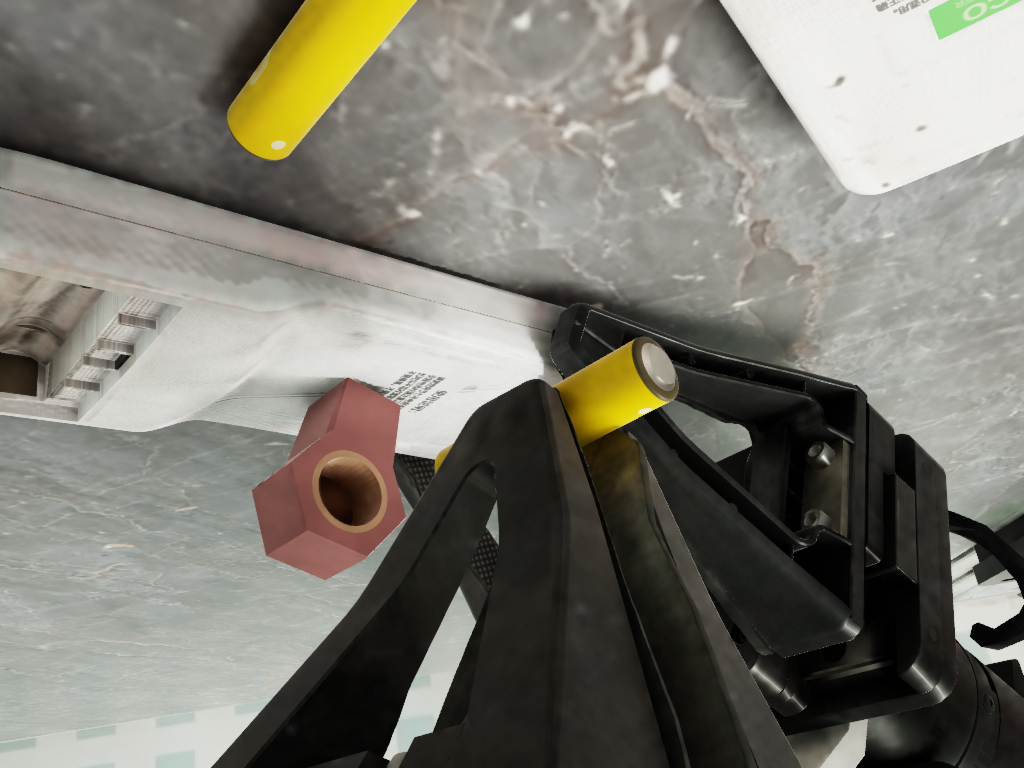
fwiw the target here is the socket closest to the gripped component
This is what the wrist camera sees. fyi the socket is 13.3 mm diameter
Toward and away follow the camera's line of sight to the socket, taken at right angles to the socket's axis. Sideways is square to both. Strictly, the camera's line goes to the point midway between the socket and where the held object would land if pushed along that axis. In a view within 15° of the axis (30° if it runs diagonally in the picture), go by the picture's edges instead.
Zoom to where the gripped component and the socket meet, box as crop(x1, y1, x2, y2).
crop(230, 300, 610, 680)
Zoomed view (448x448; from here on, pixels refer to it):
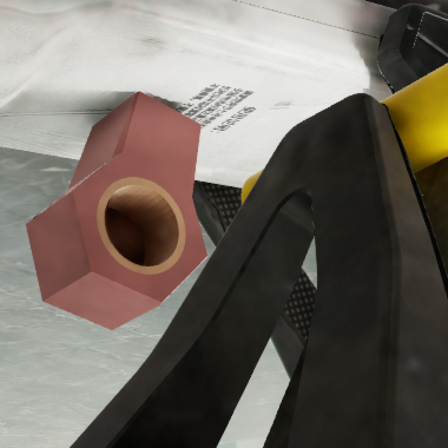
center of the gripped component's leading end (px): (261,211)
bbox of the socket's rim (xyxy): [104, 184, 178, 266]
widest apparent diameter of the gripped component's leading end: 72 px
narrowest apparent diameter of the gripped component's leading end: 46 px
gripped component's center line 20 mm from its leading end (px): (365,154)
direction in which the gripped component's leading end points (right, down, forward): [-0.71, 0.42, 0.56]
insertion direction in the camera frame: [-0.63, 0.40, 0.66]
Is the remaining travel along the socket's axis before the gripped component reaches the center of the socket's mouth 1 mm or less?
no
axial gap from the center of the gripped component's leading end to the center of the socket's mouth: 25.4 mm
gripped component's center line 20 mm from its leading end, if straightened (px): (353,159)
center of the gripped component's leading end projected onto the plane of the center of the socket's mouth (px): (164,266)
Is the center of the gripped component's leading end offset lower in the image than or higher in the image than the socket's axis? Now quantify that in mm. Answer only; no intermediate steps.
lower, 7.2 mm
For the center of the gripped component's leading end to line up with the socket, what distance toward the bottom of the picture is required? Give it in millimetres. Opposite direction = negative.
-7.2
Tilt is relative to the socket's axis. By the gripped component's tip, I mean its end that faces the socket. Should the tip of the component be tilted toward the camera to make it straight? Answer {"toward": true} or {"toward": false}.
{"toward": false}
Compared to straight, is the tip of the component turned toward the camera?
Yes
